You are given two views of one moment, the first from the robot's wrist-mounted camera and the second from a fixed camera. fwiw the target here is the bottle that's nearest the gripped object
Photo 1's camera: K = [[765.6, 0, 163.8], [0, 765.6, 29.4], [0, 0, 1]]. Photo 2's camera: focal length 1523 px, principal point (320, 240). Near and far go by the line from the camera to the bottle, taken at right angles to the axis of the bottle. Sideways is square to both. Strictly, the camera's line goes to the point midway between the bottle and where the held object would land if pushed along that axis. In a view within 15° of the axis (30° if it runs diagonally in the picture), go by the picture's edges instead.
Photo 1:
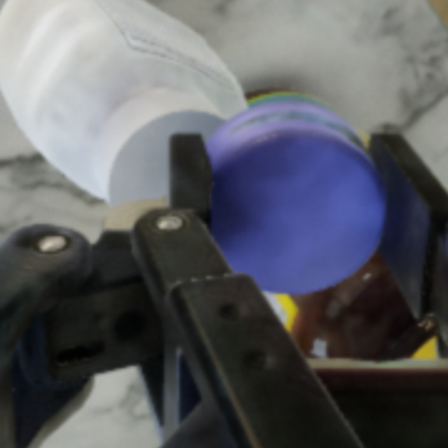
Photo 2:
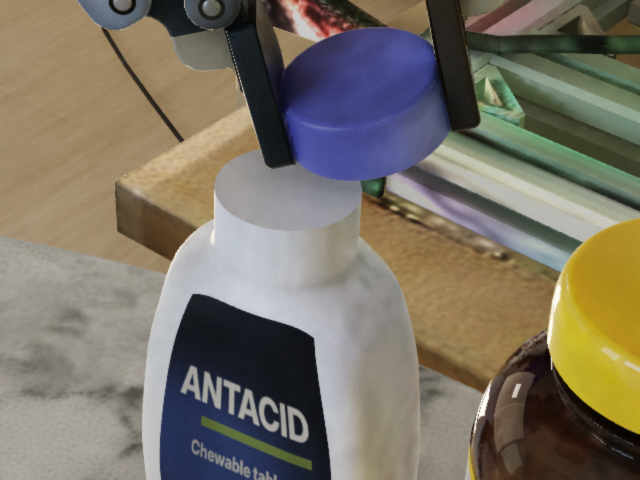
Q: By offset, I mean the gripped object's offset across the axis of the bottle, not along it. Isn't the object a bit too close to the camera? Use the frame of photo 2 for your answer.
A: No

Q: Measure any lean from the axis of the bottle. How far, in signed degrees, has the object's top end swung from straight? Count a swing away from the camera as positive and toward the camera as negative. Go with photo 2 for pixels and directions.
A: -6°

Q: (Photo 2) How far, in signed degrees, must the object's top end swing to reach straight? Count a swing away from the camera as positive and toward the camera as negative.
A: +6°

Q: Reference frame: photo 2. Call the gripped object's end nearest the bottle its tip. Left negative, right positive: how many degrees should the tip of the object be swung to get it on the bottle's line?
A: -15°

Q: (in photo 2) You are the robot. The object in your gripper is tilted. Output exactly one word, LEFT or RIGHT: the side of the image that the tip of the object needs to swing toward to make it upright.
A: LEFT

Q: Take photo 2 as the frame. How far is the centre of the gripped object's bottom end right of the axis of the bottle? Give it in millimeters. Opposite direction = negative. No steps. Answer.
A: 18.6

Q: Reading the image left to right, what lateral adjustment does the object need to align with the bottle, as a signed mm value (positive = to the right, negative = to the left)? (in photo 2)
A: -18.6 mm

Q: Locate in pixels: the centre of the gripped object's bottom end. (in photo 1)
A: (282, 180)

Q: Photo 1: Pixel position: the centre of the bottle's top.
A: (181, 181)

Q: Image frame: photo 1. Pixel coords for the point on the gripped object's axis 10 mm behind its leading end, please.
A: (290, 207)

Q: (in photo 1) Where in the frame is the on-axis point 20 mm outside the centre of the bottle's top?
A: (210, 225)

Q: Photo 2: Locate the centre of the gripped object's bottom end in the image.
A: (370, 126)

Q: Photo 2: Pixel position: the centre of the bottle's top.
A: (288, 186)

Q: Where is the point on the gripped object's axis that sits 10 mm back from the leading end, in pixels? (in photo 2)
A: (361, 92)

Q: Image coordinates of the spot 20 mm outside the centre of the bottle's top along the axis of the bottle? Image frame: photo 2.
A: (290, 113)

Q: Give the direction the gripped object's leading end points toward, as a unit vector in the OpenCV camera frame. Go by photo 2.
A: [0.22, 0.73, 0.65]

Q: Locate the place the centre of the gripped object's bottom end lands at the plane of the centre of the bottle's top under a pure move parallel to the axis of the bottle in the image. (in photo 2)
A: (367, 177)

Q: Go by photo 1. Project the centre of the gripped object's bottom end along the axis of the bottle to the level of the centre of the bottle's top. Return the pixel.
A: (257, 152)
